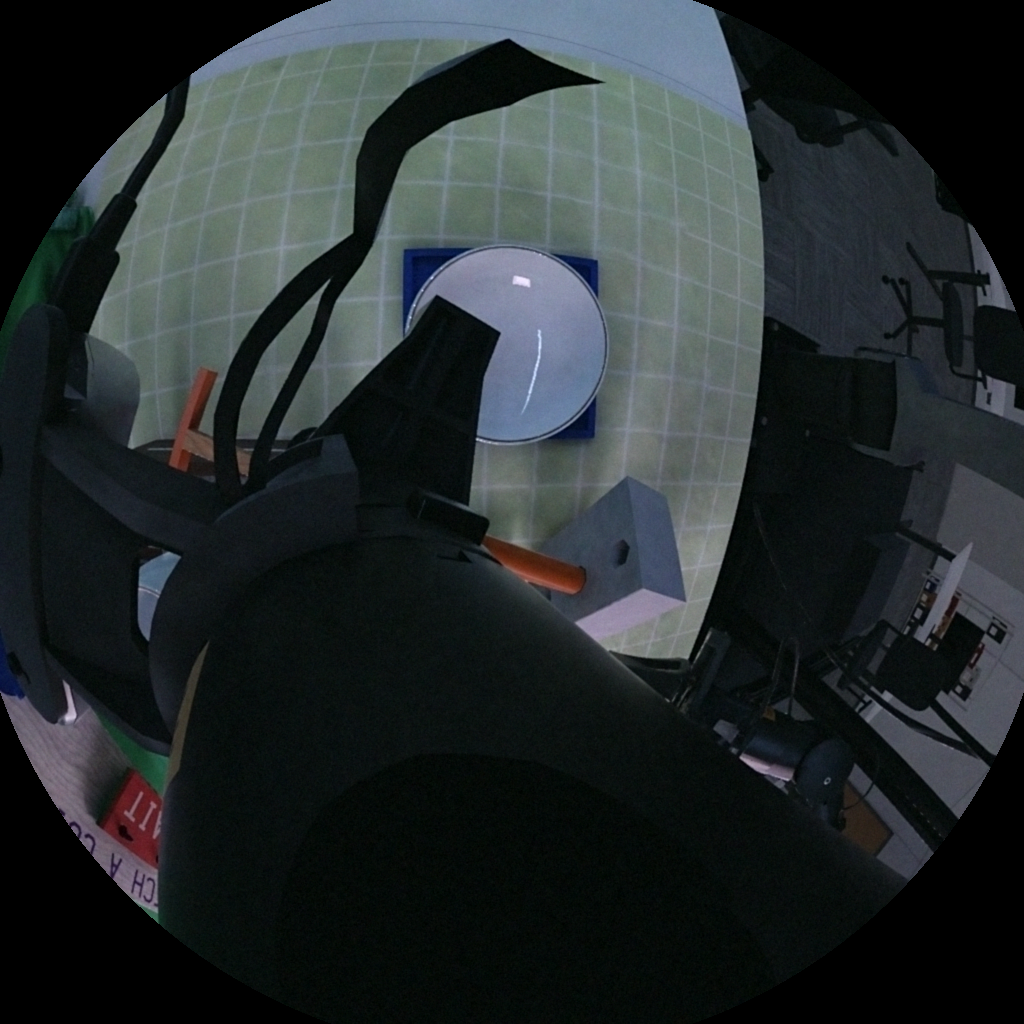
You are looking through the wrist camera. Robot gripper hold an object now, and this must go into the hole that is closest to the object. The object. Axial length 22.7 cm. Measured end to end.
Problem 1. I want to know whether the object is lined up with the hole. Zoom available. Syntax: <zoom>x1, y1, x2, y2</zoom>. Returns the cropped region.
<zoom>490, 500, 640, 650</zoom>
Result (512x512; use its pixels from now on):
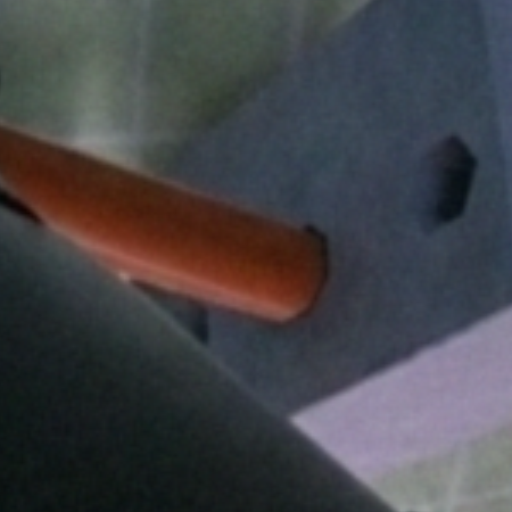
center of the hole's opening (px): [298, 273]
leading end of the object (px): [292, 274]
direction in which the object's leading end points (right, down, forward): [0.81, 0.33, 0.48]
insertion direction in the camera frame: [0.87, 0.34, 0.35]
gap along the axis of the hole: 9.4 mm
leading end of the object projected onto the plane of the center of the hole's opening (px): [333, 287]

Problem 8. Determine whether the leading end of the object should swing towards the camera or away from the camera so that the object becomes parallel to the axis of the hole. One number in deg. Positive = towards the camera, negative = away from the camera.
9

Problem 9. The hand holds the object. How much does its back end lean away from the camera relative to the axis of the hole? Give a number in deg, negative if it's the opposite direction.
-9

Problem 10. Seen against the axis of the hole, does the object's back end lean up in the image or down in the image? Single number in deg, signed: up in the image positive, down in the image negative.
0

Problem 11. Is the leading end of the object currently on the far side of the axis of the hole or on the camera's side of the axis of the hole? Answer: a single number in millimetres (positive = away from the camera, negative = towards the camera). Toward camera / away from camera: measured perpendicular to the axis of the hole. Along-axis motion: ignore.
-12.6
